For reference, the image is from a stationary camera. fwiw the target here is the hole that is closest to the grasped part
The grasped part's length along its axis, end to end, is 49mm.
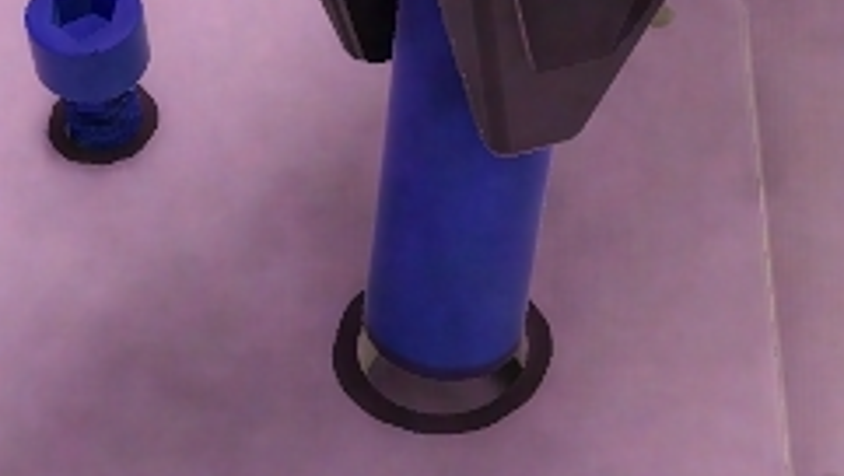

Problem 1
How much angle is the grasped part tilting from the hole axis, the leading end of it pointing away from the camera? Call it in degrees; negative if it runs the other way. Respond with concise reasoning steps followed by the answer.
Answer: If it were straight, the grasped part would be seen about 37° from end-on
It's seen about 45° from end-on
Its top leans 45 - 37 = 8° farther from the camera, so its leading end points closer to the camera
Answer: -8

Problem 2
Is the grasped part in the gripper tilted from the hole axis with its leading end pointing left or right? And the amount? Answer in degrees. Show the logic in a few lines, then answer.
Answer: Leading end at (442, 326)
20 mm back along its center line: (462, 181)
If it were straight, that would be at (434, 200)
The difference has a component of 28.4 px right
At about 10.52 px/mm, that's 28.4 / 10.52 = 2.7 mm
Its top leans asin(2.7 / 20) = 8° that way, so its leading end points left
Answer: 8° left

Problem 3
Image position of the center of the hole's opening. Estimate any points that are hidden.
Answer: (442, 346)

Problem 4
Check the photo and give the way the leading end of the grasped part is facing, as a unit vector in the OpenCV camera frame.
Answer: [0.02, 0.75, 0.66]

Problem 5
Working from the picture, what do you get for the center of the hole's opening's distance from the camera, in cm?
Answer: 29.4 cm

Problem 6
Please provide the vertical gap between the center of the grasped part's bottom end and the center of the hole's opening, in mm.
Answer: 3.6

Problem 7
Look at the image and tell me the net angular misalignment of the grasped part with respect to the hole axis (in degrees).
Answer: 11
